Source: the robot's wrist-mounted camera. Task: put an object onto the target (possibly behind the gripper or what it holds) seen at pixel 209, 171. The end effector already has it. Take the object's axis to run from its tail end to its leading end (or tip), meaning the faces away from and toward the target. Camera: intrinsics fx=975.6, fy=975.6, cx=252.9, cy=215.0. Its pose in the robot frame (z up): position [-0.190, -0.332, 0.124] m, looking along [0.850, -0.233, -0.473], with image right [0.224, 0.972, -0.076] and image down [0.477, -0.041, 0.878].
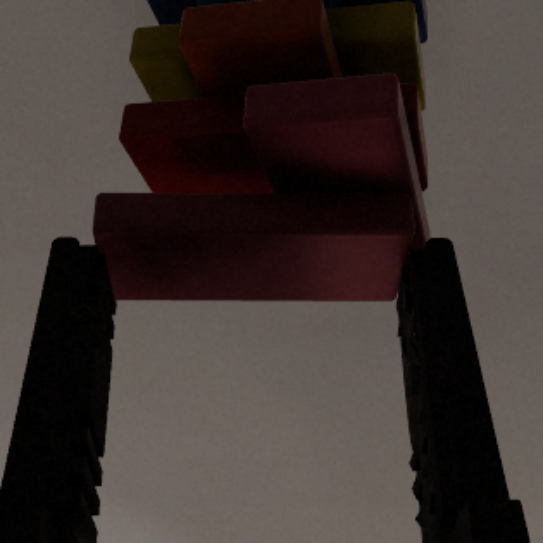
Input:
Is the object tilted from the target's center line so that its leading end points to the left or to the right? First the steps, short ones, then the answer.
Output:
Leading end at (252, 229)
10 mm back along its center line: (253, 290)
If it were straight, that would be at (247, 292)
The difference has a component of 5.4 px to the right
At about 7.2 px/mm, that's 5.4 / 7.2 = 0.8 mm
Its tail end leans asin(0.8 / 10) = 5° that way, so its leading end points to the left
So: Left
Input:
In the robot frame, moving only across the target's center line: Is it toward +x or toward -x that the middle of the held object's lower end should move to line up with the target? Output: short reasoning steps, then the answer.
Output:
Move to the right ≈ -7.2 mm, along [0.29, 0.96, 0.00]
Move further from the camera ≈ 1.4 mm, along [0.96, -0.29, 0.00]
x: -7.2 × 0.29 + 1.4 × 0.96 = -0.7 mm
So: -x
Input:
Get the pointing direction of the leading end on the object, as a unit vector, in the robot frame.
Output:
[0.07, -0.10, -0.99]
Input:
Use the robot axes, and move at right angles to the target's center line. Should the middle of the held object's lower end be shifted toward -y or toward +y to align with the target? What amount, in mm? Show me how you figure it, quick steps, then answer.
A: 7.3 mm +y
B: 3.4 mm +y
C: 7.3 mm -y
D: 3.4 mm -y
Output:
Move to the right ≈ -7.2 mm, along [0.29, 0.96, 0.00]
Move further from the camera ≈ 1.4 mm, along [0.96, -0.29, 0.00]
y: -7.2 × 0.96 + 1.4 × -0.29 = -7.3 mm
So: C
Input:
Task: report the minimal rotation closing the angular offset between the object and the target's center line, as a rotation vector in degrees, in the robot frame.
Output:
[6, 4, 0]
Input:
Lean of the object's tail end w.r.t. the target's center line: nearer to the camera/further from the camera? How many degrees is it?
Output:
Nearer, 5 degrees
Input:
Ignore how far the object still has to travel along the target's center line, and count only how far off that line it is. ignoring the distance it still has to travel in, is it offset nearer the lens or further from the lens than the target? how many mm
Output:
nearer the lens, 1.4 mm
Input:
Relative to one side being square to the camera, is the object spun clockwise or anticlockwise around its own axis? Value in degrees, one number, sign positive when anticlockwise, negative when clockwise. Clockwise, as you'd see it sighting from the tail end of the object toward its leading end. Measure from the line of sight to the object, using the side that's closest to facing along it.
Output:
-1
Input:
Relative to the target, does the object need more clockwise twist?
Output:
No.
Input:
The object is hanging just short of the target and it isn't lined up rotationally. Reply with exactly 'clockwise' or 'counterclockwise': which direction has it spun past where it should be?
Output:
clockwise
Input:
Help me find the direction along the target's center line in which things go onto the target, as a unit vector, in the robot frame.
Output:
[0.00, 0.00, -1.00]
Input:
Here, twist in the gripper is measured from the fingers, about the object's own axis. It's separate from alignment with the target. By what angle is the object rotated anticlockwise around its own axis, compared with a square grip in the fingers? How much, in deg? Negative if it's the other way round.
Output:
0
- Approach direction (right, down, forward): [0.08, -0.88, 0.47]
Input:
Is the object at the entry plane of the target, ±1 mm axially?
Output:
No
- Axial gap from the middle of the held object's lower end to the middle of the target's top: 9.7 mm
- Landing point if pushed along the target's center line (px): (257, 171)
